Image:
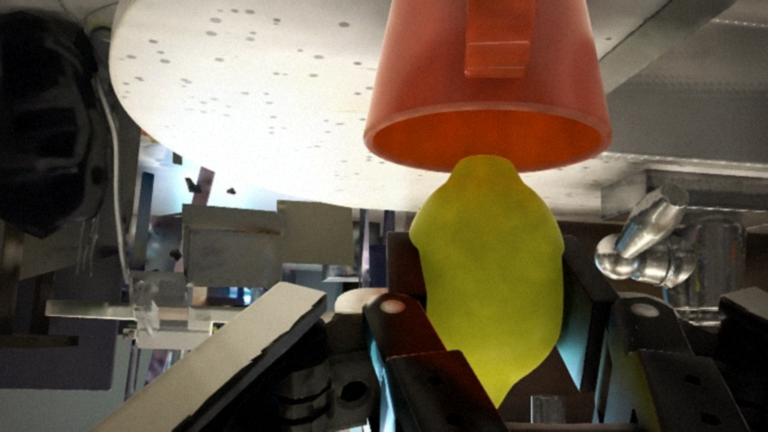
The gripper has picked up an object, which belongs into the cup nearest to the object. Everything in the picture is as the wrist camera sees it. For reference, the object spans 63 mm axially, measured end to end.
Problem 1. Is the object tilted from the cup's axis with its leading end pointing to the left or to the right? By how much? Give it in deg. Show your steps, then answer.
Leading end at (484, 156)
50 mm back along its center line: (484, 361)
If it were straight, that would be at (482, 361)
The difference has a component of 1.9 px to the right
At about 4.27 px/mm, that's 1.9 / 4.27 = 0.4 mm
Its rear end leans asin(0.4 / 50) = 0° that way
Answer: 0°
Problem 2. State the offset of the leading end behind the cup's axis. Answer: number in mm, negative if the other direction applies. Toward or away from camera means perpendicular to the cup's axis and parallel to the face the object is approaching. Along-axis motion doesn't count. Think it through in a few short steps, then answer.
Leading end at (484, 156), cup at (484, 147)
Gap along the axis ≈ 0.4 mm
Pushed straight in, it lands at (484, 155)
Its miss has a component of 8.3 px away from the viewer
Scale that way ≈ 1.09 px/mm
Offset = 8.3 / 1.09 = 7.6 mm
Answer: 7.6
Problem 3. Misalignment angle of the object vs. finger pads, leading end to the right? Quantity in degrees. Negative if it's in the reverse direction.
1
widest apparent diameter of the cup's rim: 230 px
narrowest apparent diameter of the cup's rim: 62 px
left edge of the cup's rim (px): (373, 147)
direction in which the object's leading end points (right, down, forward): [0.03, -0.98, 0.17]
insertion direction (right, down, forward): [0.04, -0.98, 0.17]
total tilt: 1°
